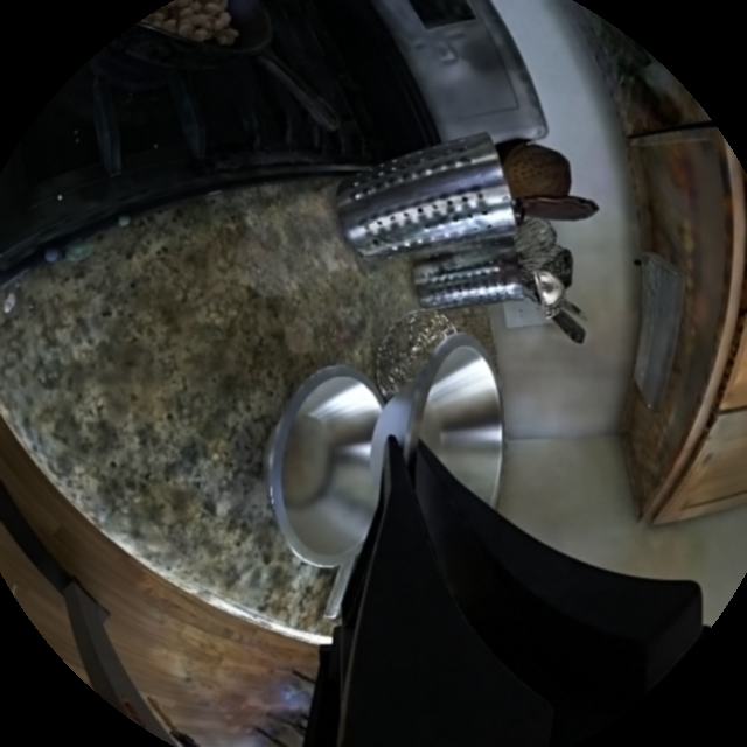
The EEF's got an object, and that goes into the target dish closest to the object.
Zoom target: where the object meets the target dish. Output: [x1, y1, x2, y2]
[220, 240, 600, 620]
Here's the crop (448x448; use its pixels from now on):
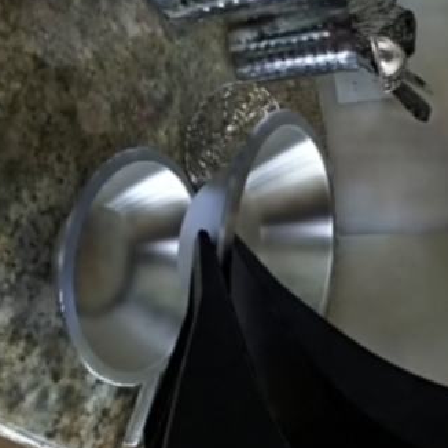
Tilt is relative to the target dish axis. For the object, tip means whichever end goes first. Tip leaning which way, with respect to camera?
Away from the camera.
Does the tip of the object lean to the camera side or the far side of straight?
It leans to the far side, by 10.7°.
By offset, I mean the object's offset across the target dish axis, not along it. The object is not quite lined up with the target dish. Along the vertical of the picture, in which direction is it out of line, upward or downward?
Upward
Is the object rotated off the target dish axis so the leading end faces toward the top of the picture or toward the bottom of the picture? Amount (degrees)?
3.7° up
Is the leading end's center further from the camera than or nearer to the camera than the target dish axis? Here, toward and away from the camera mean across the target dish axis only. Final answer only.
Further
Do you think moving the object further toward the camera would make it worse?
No
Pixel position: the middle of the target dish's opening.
[154, 269]
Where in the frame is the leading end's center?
[219, 247]
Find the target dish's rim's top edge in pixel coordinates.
[163, 164]
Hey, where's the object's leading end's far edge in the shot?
[250, 251]
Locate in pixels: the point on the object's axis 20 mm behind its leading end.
[250, 250]
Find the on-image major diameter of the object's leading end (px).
131
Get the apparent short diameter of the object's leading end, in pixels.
75
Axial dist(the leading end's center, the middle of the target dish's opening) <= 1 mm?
No
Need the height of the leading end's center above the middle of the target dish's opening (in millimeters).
35.0
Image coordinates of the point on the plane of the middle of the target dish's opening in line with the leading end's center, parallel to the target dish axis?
[166, 244]
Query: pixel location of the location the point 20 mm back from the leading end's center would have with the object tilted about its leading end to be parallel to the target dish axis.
[253, 248]
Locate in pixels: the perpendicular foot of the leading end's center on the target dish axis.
[209, 274]
